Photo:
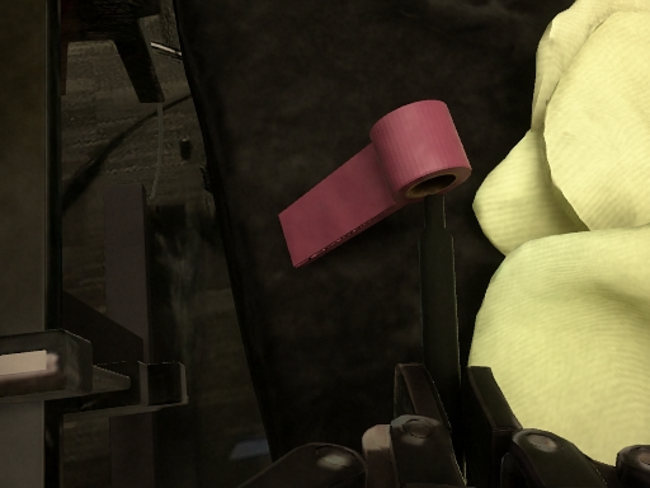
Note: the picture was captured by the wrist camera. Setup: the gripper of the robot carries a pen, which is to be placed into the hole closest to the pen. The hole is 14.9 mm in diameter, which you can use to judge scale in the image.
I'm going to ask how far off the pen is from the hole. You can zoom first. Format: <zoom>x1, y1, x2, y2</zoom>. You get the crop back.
<zoom>380, 110, 560, 290</zoom>
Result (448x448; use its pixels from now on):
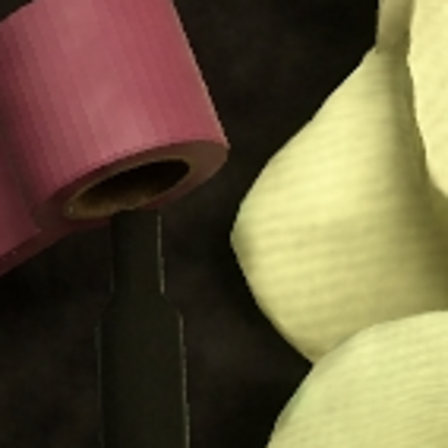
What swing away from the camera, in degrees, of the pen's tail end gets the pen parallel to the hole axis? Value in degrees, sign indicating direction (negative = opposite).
9
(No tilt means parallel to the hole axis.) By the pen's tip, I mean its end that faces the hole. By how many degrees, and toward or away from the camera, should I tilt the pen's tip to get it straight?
9 degrees, toward the camera.
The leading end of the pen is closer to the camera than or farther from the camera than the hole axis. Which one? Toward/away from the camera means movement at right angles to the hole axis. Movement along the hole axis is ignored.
Farther
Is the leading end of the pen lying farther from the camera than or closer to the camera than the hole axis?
Farther
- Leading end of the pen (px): (134, 218)
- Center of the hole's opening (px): (130, 188)
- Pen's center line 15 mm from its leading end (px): (139, 334)
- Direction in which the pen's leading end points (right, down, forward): [0.02, -0.94, 0.34]
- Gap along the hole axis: 2.5 mm
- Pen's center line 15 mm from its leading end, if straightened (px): (176, 332)
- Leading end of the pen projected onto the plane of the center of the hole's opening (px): (127, 199)
